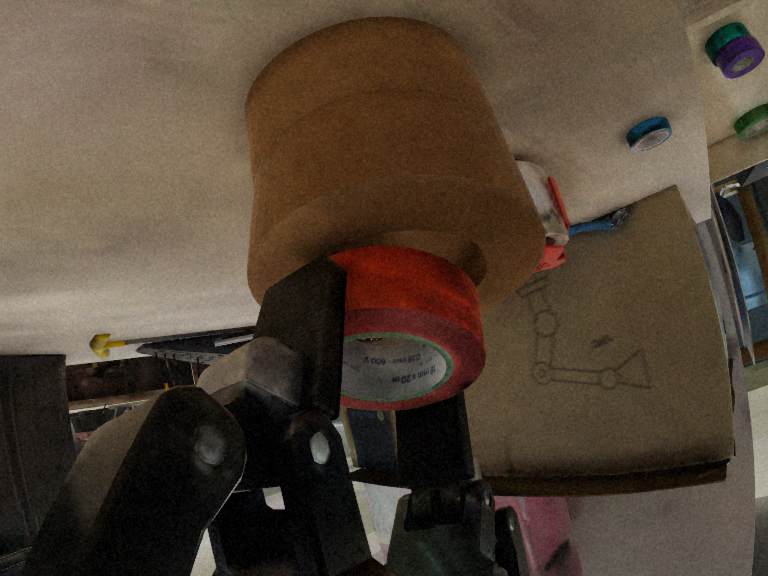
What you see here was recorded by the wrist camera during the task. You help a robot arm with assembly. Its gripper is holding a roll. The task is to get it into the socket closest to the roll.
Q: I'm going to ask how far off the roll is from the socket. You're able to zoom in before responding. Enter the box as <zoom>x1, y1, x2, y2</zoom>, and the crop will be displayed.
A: <zoom>200, 110, 580, 490</zoom>
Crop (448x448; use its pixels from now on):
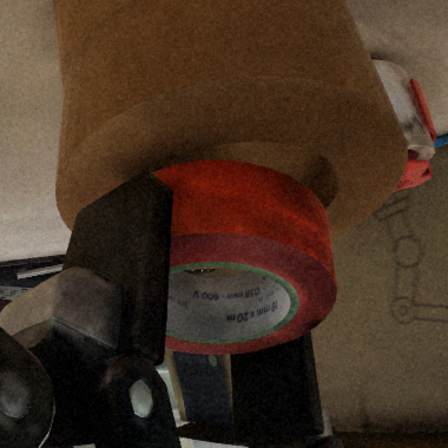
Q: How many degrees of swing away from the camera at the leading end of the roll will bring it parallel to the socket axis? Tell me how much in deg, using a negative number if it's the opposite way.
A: -13.9
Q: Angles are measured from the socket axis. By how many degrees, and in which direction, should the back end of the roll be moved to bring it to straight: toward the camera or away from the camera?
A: 13.9°, away from the camera
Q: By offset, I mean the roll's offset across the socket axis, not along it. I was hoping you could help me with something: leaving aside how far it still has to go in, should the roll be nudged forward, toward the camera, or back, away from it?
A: back
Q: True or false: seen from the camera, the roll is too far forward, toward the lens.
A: True
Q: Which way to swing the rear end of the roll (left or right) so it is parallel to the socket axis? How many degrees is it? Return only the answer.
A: 5.1° right
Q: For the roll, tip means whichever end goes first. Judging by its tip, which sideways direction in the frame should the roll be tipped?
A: Left
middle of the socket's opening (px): [236, 204]
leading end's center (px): [218, 238]
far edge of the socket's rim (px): [241, 245]
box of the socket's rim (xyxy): [131, 142, 339, 247]
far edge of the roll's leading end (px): [226, 295]
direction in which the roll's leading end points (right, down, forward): [-0.01, -0.75, 0.66]
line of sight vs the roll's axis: 52.0°
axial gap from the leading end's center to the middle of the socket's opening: 10 mm
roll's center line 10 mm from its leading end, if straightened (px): [223, 277]
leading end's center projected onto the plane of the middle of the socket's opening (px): [213, 201]
